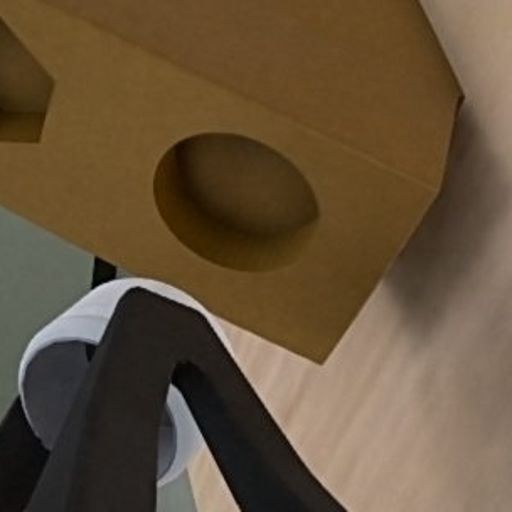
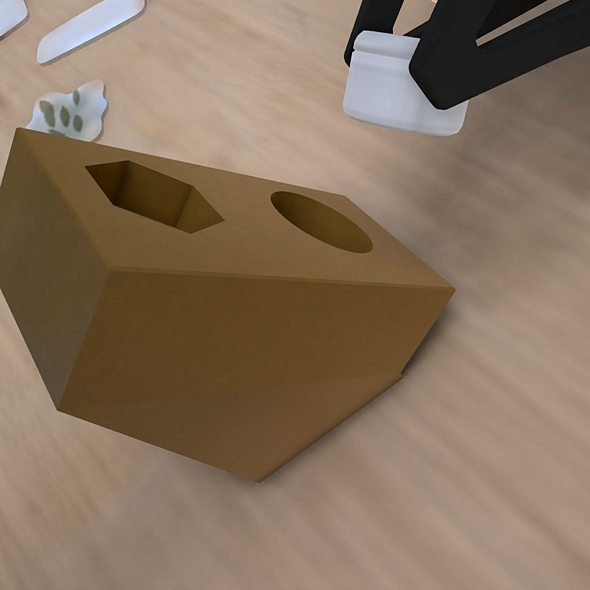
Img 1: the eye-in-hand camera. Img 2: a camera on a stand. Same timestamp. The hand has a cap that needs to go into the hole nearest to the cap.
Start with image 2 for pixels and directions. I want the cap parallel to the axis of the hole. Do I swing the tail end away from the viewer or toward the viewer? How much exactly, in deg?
toward, 0.6°
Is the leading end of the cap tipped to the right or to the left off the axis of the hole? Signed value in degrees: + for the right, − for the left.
+17.2
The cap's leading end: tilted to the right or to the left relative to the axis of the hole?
right
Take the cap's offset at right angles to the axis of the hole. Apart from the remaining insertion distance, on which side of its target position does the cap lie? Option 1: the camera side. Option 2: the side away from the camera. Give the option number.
1
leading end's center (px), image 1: (157, 355)
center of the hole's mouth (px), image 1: (234, 205)
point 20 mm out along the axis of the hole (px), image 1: (200, 270)
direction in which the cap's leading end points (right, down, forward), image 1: [0.42, -0.18, 0.89]
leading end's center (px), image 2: (399, 124)
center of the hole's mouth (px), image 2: (322, 221)
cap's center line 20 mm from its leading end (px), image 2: (416, 46)
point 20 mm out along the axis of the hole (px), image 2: (353, 162)
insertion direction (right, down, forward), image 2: [-0.43, 0.80, 0.41]
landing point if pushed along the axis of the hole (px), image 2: (338, 235)
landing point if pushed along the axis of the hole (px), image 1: (221, 232)
